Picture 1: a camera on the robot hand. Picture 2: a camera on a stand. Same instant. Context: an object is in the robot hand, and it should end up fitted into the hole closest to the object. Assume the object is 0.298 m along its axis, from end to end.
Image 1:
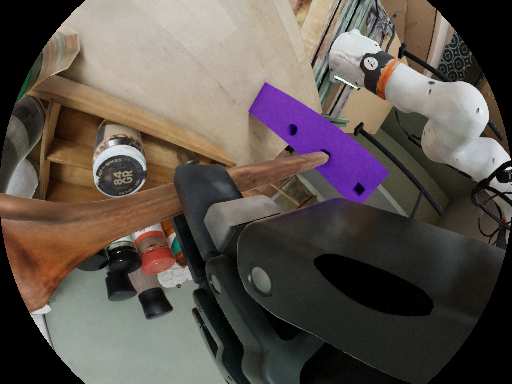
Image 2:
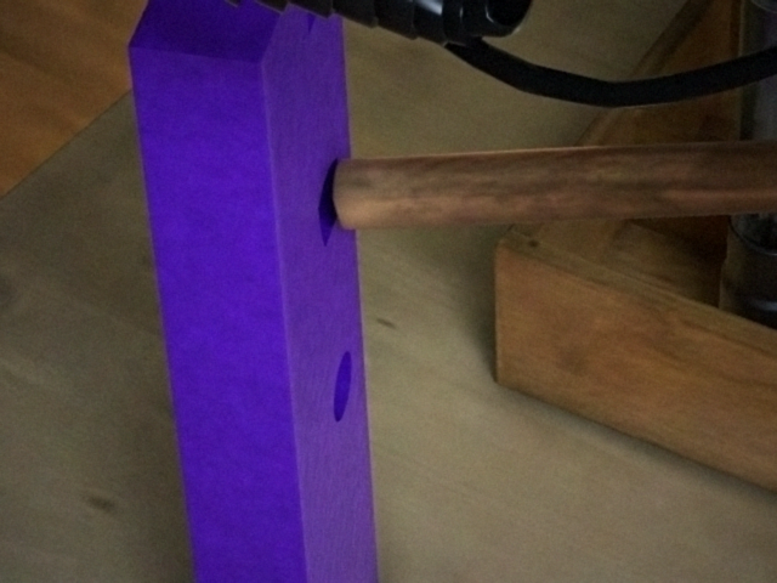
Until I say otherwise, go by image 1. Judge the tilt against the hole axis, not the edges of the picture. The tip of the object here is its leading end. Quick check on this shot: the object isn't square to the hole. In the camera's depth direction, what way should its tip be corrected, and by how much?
Toward the camera, 4°
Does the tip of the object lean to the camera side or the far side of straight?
It leans to the far side, by 4°.
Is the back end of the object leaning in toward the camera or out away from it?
toward
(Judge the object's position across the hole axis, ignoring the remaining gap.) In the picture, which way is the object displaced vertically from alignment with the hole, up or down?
Down
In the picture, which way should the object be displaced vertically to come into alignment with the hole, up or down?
Up
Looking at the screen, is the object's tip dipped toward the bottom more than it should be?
No
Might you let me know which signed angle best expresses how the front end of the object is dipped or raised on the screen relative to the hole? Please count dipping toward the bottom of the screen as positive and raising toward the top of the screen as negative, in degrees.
-8°
